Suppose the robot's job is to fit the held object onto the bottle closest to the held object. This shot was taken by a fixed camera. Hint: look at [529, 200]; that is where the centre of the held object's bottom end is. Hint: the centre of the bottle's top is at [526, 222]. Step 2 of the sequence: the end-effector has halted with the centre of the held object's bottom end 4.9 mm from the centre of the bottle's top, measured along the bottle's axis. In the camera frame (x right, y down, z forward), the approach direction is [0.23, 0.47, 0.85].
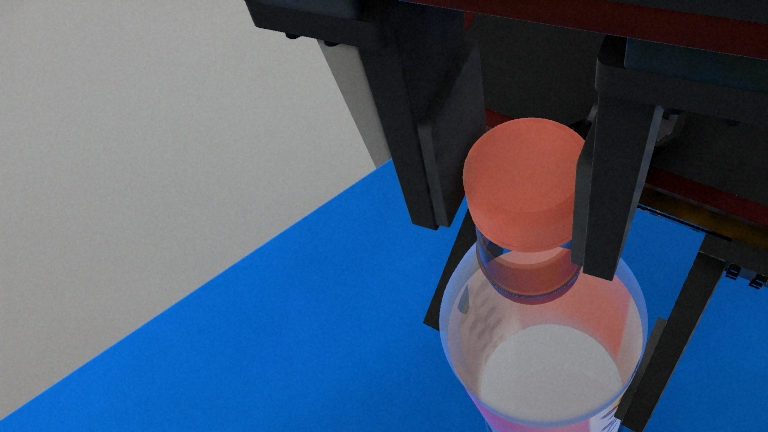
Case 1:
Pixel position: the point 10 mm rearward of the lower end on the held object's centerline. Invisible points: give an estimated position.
[528, 177]

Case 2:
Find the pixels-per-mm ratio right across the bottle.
4.1

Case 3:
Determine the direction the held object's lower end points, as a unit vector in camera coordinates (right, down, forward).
[0.20, 0.50, 0.84]

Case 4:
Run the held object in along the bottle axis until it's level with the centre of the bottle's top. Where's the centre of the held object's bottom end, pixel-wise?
[531, 209]

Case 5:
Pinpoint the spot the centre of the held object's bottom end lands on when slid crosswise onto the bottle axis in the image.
[525, 213]

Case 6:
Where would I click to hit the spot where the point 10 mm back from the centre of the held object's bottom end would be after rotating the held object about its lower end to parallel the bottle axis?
[527, 179]

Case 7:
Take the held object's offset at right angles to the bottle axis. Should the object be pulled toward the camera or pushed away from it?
pulled

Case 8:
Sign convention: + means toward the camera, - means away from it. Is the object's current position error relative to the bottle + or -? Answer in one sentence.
The error is -.

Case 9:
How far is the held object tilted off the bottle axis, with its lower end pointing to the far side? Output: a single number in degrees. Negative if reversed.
-2

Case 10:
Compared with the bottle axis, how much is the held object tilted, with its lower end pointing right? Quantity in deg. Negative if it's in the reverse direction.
-2

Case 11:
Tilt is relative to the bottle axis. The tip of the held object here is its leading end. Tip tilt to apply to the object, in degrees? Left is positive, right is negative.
-2°
